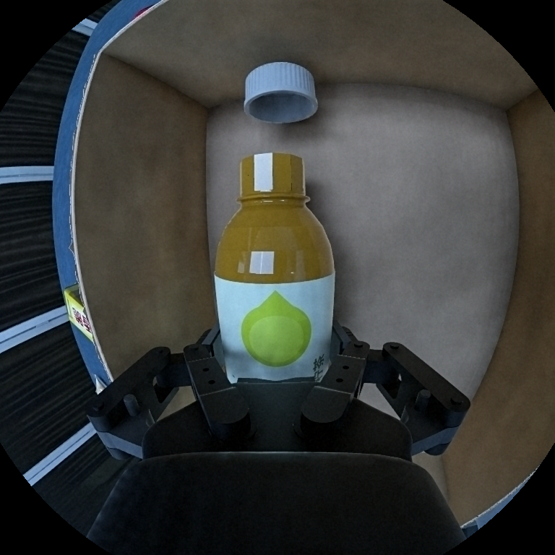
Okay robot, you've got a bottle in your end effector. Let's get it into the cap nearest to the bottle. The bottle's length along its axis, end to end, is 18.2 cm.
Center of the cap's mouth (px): (280, 108)
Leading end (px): (272, 162)
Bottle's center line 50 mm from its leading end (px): (274, 251)
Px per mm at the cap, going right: 1.8
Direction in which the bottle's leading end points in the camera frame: [-0.02, -0.97, -0.23]
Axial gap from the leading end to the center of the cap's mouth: 33.1 mm
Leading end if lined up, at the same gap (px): (283, 160)
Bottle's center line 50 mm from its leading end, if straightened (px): (275, 251)

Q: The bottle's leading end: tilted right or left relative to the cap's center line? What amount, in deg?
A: Right, 1°

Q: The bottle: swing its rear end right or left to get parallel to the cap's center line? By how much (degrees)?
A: Right, 1°

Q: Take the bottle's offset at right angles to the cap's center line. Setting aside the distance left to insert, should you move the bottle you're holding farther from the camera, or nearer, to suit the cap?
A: Nearer

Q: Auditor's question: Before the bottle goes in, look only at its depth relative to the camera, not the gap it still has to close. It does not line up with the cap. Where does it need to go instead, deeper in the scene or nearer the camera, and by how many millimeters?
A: Nearer the camera, 3.0 mm
